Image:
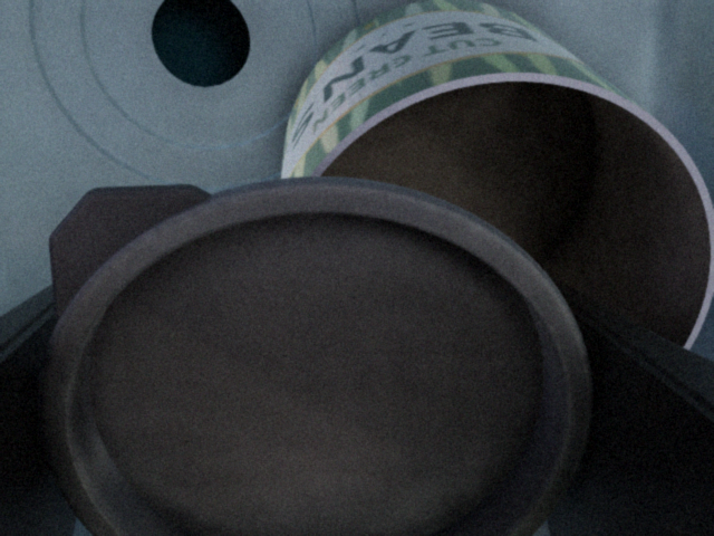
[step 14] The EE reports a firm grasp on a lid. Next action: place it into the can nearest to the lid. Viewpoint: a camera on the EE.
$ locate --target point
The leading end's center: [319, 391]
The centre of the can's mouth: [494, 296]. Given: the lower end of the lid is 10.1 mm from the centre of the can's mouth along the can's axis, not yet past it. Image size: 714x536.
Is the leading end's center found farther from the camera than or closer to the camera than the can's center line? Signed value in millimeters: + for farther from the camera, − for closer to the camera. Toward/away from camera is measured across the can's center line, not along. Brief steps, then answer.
Leading end at [319, 391], can at [494, 296]
Gap along the axis ≈ 10.1 mm
Pushed straight in, it lands at [319, 348]
Its miss has a component of 17.9 px farther from the camera
Scale that way ≈ 6.12 px/mm
Offset = 17.9 / 6.12 = 2.9 mm
Answer: 2.9
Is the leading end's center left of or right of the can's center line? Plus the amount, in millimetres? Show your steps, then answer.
Leading end at [319, 391], can at [494, 296]
Gap along the axis ≈ 10.1 mm
Pushed straight in, it lands at [319, 348]
Its miss has a component of 182.1 px left
Scale that way ≈ 7.19 px/mm
Offset = 182.1 / 7.19 = 25.3 mm
Answer: 25.3 mm left
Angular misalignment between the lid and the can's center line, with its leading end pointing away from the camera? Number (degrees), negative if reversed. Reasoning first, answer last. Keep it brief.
If it were straight, the lid would be seen about 36° from end-on
It's seen about 37° from end-on
Its back end leans 37 - 36 = 1° farther from the camera, so its leading end points closer to the camera
Answer: -1
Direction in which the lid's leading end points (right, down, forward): [-0.05, -0.48, 0.88]
